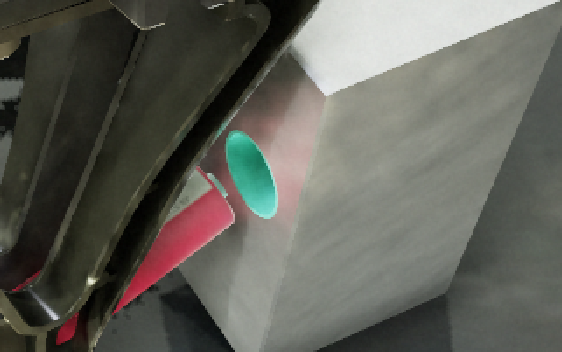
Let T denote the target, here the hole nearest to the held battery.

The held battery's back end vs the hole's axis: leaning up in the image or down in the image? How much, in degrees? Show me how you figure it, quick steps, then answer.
Leading end at (218, 184)
10 mm back along its center line: (156, 231)
If it were straight, that would be at (150, 212)
The difference has a component of 19.8 px down in the image
At about 7.78 px/mm, that's 19.8 / 7.78 = 2.5 mm
Its back end leans asin(2.5 / 10) = 14° that way, so its leading end points up in the image
Answer: Down, 14°
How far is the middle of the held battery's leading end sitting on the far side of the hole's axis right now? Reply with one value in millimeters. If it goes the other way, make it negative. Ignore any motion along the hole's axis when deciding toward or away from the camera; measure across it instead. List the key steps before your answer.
Leading end at (218, 184), hole at (251, 174)
Gap along the axis ≈ 1.8 mm
Pushed straight in, it lands at (230, 179)
Its miss has a component of 20.6 px farther from the camera
Scale that way ≈ 3.2 px/mm
Offset = 20.6 / 3.2 = 6.4 mm
Answer: 6.4
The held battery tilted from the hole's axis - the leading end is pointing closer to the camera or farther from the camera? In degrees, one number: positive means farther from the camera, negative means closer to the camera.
-13
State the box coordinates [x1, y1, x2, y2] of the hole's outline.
[227, 133, 275, 215]
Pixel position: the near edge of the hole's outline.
(268, 167)
